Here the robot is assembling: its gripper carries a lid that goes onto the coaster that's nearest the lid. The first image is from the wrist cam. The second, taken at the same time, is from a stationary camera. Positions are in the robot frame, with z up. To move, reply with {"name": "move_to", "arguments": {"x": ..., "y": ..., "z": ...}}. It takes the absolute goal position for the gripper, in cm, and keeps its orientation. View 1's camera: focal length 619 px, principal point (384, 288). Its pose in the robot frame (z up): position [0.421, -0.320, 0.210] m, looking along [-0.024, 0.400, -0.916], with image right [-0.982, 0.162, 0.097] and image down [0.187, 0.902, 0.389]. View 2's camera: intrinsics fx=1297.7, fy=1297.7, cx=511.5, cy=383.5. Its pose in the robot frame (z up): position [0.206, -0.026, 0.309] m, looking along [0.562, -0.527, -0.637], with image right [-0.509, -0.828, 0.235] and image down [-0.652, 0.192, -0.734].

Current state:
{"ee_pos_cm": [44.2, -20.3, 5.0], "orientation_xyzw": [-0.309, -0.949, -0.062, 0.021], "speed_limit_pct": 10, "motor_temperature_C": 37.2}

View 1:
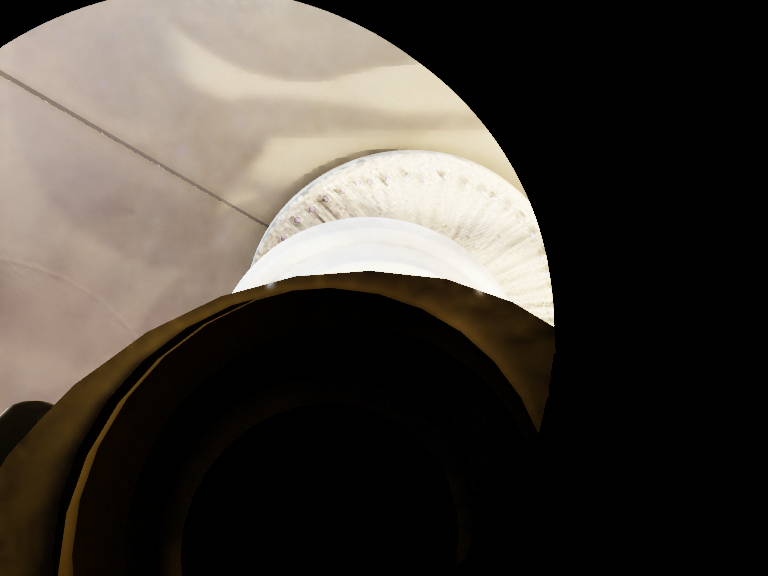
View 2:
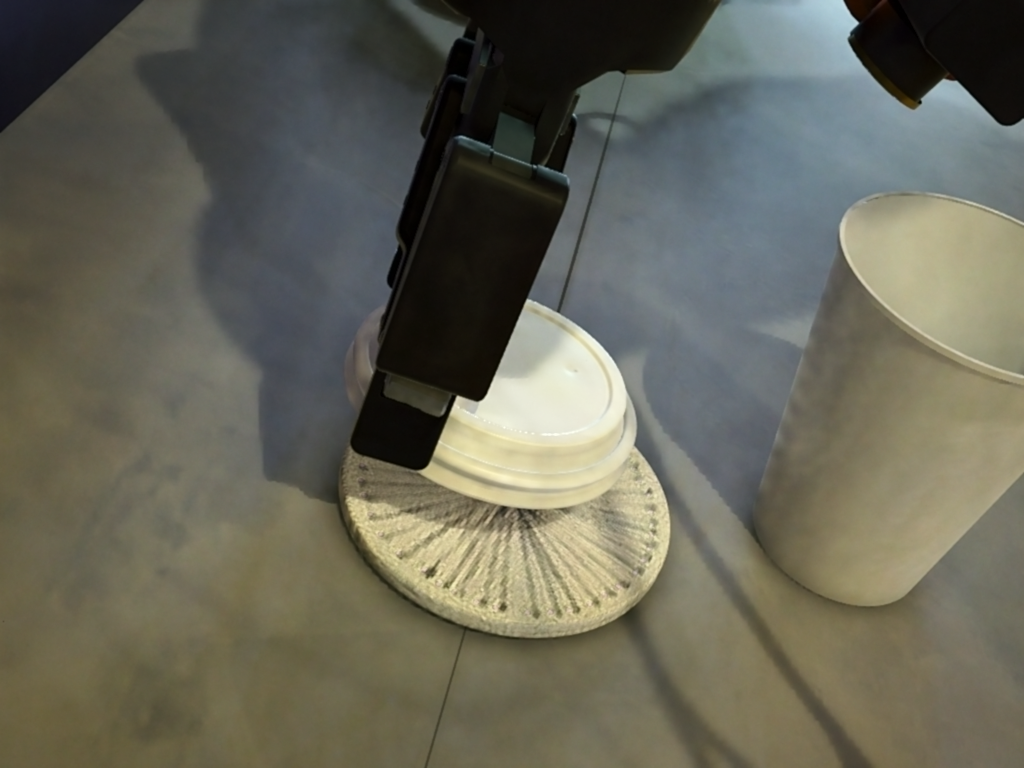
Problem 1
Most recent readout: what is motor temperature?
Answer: 37.2 C

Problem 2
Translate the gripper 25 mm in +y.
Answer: {"name": "move_to", "arguments": {"x": 44.2, "y": -17.8, "z": 5.0}}
